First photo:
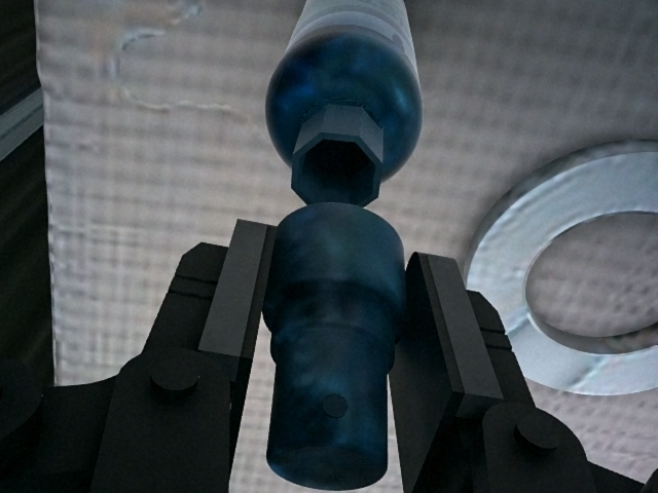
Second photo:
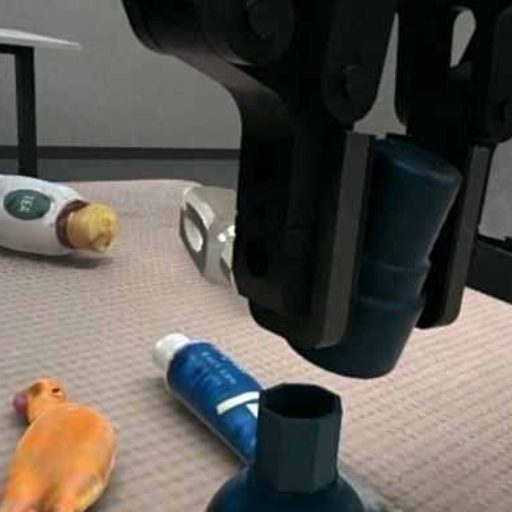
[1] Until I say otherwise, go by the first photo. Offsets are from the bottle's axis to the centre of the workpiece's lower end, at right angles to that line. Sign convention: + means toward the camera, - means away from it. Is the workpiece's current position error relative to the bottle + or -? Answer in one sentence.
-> The error is -.
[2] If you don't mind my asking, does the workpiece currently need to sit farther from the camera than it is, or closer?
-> closer
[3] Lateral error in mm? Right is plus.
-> 2.0 mm
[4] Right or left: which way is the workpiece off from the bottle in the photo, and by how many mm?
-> Right, 2.0 mm
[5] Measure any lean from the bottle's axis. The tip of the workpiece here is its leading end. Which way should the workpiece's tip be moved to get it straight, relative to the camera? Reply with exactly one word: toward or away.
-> away
